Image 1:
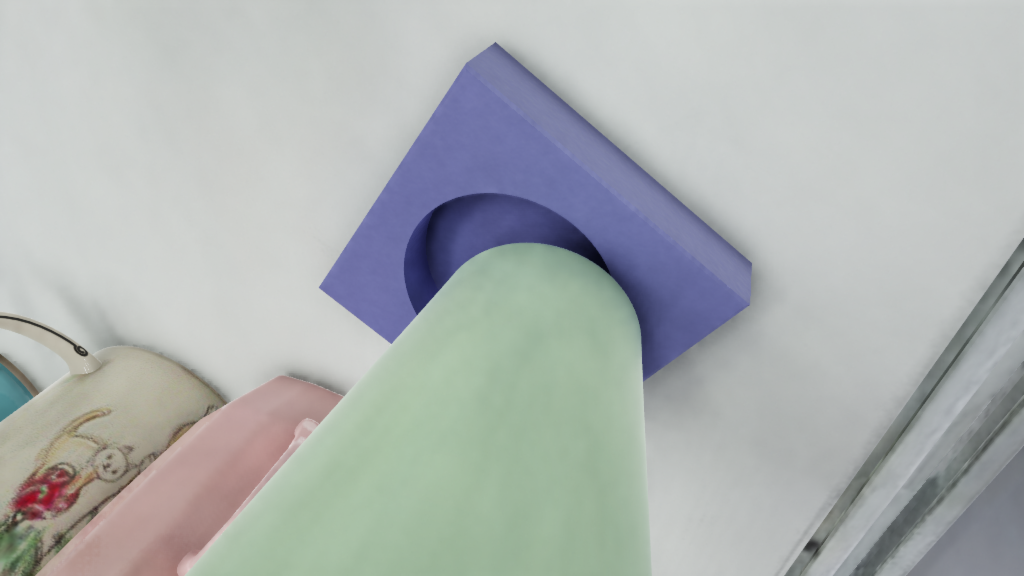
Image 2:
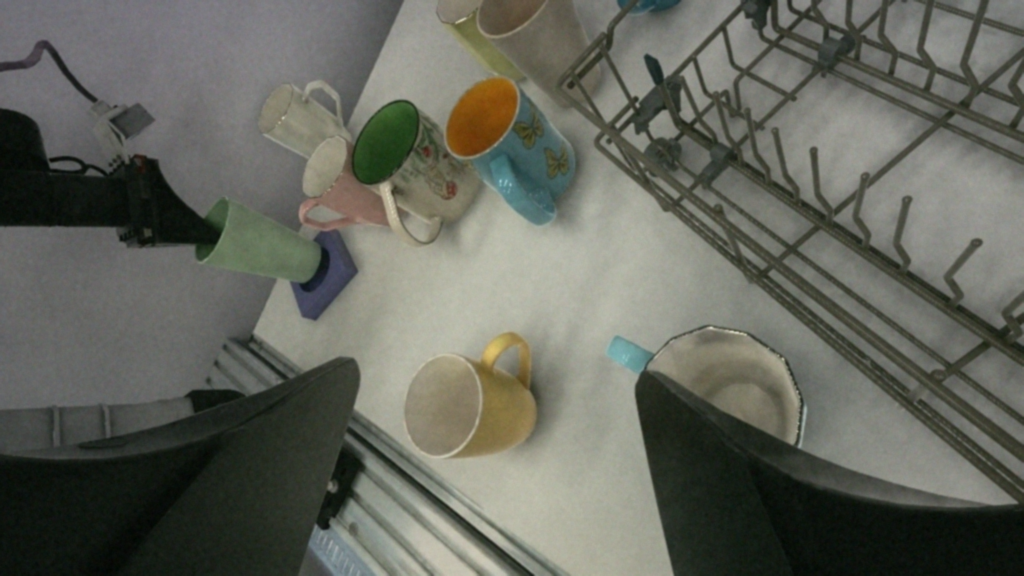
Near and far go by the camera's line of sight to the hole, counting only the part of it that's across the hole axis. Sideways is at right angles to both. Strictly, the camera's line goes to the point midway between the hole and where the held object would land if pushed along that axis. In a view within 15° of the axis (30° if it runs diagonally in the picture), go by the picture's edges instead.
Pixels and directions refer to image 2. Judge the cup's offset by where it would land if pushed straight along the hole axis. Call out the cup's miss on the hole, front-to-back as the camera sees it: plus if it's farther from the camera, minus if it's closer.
+12.4 mm
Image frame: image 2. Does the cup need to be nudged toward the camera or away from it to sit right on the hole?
Toward it
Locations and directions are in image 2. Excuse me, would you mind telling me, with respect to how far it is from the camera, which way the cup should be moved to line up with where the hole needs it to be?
Nearer the camera
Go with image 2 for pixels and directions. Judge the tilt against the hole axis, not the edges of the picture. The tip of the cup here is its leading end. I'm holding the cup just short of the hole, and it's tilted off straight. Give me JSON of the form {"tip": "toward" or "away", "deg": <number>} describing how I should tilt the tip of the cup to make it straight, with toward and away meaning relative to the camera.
{"tip": "away", "deg": 3.7}
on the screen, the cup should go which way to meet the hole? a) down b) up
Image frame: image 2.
a
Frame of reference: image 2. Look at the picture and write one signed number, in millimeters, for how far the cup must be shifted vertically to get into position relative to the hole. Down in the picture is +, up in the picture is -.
+6.2 mm
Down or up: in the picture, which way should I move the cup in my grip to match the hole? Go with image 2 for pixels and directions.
down
